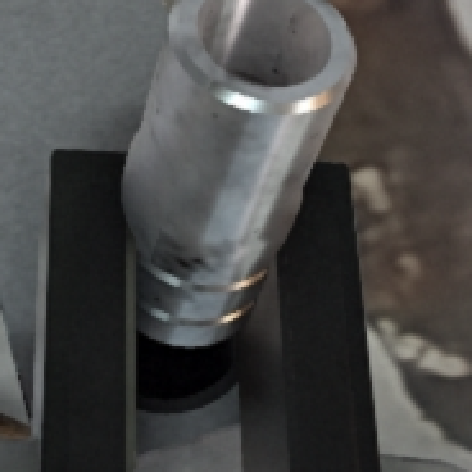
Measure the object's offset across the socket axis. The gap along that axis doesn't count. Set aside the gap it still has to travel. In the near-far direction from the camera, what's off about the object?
It's too near the camera.

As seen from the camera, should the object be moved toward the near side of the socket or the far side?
far

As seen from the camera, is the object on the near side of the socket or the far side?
near

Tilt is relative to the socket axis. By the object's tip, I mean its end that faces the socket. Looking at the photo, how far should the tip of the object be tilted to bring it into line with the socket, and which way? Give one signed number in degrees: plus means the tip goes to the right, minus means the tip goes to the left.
13°

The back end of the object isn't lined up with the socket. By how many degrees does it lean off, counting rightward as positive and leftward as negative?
+13°

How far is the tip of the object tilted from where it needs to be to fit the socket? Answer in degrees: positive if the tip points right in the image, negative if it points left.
-13°

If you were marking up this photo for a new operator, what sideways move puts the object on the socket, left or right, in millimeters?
Left, 1.9 mm
